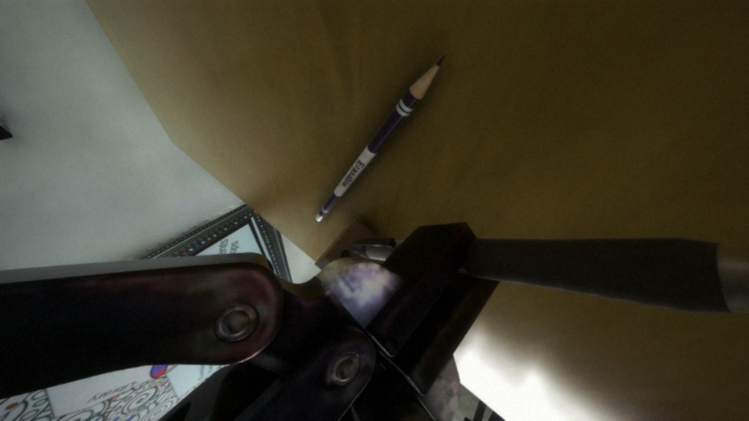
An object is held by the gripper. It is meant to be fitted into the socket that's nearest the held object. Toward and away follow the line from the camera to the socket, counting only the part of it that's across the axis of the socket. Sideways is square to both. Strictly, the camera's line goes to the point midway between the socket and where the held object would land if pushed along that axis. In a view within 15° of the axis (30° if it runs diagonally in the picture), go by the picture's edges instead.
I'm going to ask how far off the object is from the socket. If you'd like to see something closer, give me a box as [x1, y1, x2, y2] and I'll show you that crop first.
[300, 200, 400, 300]
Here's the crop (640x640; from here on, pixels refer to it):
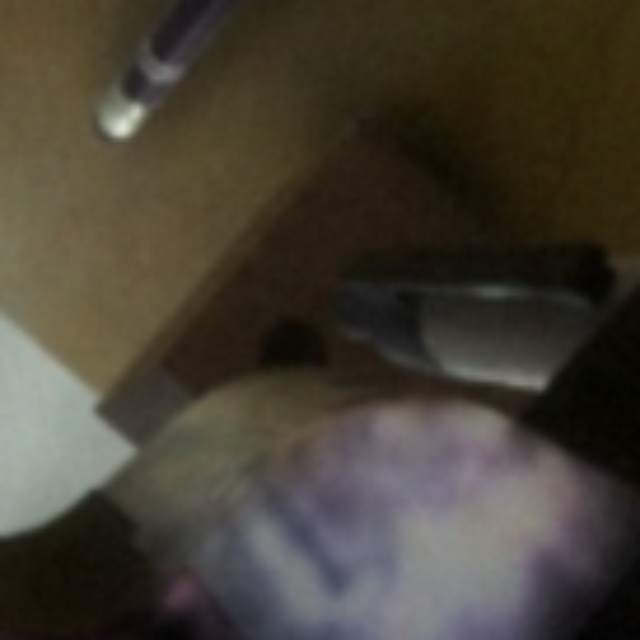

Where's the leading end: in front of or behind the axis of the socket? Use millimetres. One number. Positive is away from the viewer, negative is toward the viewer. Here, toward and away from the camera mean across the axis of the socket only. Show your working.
Leading end at (357, 307), socket at (292, 354)
Gap along the axis ≈ 33.7 mm
Pushed straight in, it lands at (240, 375)
Its miss has a component of 55.7 px toward the viewer
Scale that way ≈ 8.23 px/mm
Offset = 55.7 / 8.23 = 6.8 mm
Final answer: -6.8

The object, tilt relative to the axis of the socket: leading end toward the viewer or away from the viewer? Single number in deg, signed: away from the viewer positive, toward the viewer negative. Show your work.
Leading end at (357, 307)
30 mm back along its center line: (508, 319)
If it were straight, that would be at (508, 220)
The difference has a component of 41.7 px toward the viewer
At about 10.94 px/mm, that's 41.7 / 10.94 = 3.8 mm
Its back end leans asin(3.8 / 30) = 7° that way, so its leading end points away from the viewer
Final answer: 7

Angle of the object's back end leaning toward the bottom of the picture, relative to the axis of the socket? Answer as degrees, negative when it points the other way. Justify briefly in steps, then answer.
Leading end at (357, 307)
30 mm back along its center line: (508, 319)
If it were straight, that would be at (508, 220)
The difference has a component of 85.3 px toward the bottom of the picture
At about 13.11 px/mm, that's 85.3 / 13.11 = 6.5 mm
Its back end leans asin(6.5 / 30) = 13° that way, so its leading end points toward the top of the picture
Final answer: 13

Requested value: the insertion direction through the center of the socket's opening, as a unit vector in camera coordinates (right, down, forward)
[-0.46, 0.36, 0.81]

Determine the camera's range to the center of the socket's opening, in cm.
17.3 cm

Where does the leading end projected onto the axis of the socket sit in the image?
(416, 284)
